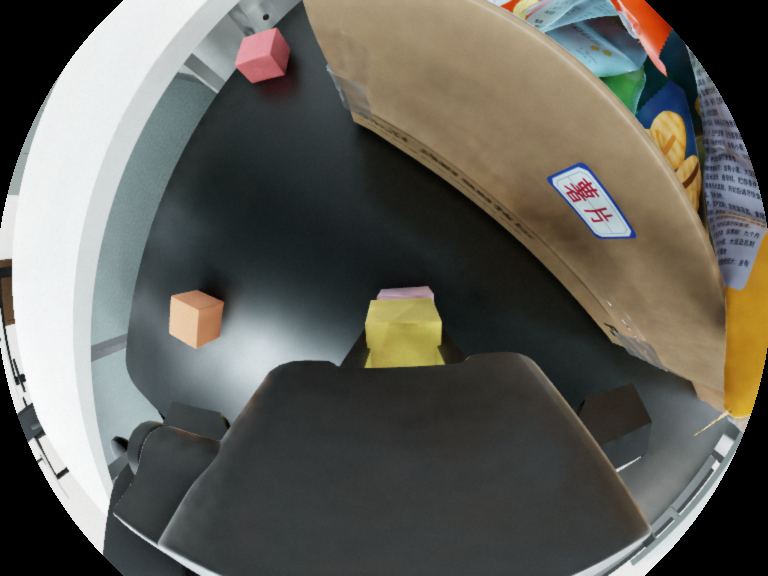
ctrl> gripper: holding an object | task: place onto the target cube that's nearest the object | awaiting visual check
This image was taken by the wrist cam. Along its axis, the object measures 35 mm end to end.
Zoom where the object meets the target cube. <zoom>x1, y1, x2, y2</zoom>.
<zoom>320, 250, 440, 370</zoom>
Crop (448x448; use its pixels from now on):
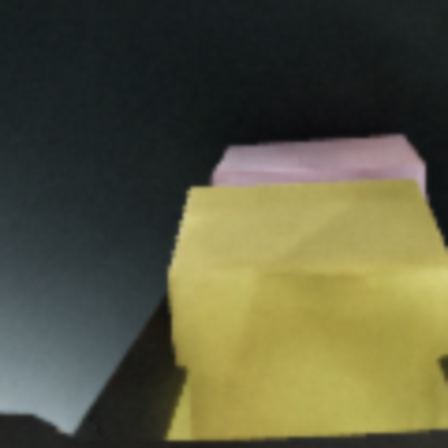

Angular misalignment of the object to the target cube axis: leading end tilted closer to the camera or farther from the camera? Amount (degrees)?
8° closer

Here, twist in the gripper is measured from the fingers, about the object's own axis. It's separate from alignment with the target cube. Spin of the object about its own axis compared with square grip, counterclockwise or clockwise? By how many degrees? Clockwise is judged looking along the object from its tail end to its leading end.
0°

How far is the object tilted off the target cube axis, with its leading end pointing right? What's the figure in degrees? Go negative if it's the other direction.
-1

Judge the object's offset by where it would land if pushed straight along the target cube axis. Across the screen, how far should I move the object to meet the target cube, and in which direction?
3 mm to the right

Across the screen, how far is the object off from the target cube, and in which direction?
3 mm to the left

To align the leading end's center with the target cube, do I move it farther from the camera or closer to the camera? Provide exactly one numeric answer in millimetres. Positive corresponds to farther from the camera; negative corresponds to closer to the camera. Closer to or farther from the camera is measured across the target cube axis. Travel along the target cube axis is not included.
0

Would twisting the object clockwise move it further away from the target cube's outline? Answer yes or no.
Yes

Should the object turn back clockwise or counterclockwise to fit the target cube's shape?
counterclockwise

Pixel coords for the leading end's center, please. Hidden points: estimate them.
(307, 284)

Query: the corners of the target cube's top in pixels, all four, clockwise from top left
(209, 173), (426, 158), (433, 366), (227, 379)

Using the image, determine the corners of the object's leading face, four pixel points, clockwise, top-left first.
(190, 185), (417, 176), (415, 373), (204, 381)

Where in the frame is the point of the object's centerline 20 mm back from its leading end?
(310, 341)

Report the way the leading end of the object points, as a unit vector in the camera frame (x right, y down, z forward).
[0.04, -0.27, 0.96]

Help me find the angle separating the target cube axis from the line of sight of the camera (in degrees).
15

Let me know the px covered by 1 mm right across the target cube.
6.1

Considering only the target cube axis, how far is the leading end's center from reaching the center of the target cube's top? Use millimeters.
Can't tell exactly when looking along the axis: about 0 to 7 mm. A look from the side would settle it.

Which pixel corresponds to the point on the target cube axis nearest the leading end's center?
(325, 280)

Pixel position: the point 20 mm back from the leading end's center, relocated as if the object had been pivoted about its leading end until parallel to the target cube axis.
(307, 322)

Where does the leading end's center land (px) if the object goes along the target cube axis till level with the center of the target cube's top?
(307, 276)
